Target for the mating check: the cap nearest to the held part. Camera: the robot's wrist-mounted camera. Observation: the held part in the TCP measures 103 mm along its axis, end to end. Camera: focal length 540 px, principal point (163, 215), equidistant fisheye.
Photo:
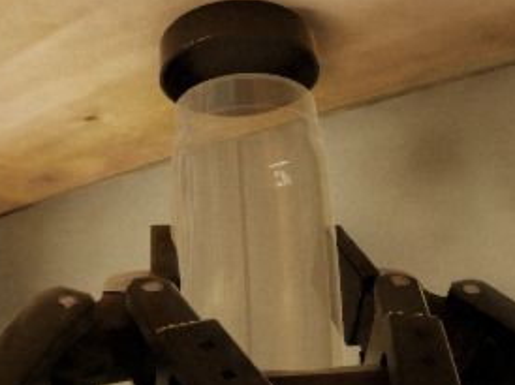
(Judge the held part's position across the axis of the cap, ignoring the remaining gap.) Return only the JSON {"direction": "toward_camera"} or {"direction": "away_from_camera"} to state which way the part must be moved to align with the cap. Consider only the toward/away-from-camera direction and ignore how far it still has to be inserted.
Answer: {"direction": "toward_camera"}
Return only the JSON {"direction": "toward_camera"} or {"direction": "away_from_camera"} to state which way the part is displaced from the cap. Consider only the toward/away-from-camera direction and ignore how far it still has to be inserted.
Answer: {"direction": "away_from_camera"}
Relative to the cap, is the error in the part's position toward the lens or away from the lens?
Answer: Away from the lens
